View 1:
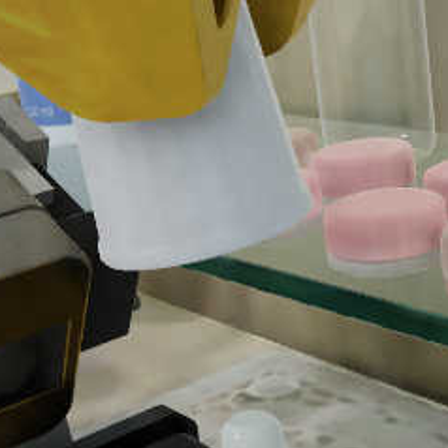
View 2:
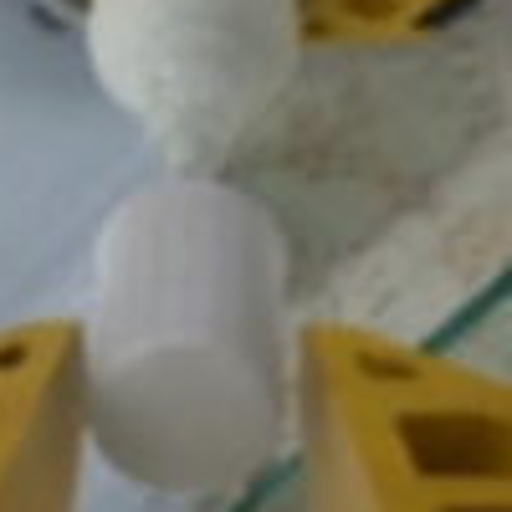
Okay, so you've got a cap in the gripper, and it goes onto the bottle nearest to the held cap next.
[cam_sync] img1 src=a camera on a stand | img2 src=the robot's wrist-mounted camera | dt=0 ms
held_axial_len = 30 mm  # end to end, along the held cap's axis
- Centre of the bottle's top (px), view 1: [249, 418]
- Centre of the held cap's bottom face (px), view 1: [207, 232]
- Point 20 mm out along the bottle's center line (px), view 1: [224, 259]
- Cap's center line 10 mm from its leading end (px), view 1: [184, 147]
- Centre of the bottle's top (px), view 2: [191, 172]
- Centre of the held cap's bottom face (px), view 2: [190, 259]
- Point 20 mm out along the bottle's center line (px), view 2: [189, 253]
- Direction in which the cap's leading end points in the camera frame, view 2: [0.02, -0.39, 0.92]
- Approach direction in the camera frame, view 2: [0.03, -0.49, 0.87]
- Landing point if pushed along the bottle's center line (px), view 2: [193, 163]
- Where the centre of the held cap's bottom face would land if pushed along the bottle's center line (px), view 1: [237, 417]
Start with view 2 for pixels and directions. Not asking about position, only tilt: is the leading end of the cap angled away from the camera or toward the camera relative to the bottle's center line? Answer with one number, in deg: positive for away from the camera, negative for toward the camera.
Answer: 7
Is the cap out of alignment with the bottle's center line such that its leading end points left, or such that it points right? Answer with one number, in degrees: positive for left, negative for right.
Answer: 0
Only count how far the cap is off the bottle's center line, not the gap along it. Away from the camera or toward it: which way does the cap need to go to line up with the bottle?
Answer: away
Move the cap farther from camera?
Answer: Yes
